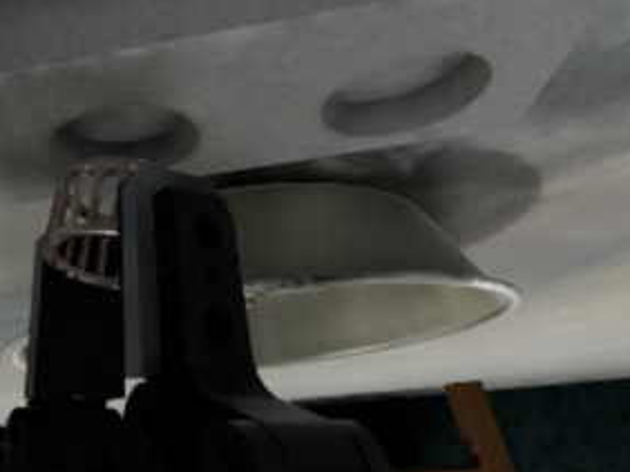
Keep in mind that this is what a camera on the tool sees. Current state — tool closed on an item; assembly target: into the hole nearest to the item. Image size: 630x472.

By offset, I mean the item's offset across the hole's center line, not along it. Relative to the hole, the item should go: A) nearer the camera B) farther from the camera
A
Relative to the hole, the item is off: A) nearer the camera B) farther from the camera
B
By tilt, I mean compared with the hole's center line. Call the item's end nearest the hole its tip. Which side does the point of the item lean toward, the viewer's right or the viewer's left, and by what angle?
The viewer's right, 11°
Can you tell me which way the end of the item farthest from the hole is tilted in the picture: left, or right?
Left
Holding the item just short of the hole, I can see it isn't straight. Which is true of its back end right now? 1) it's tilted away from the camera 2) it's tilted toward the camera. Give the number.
2
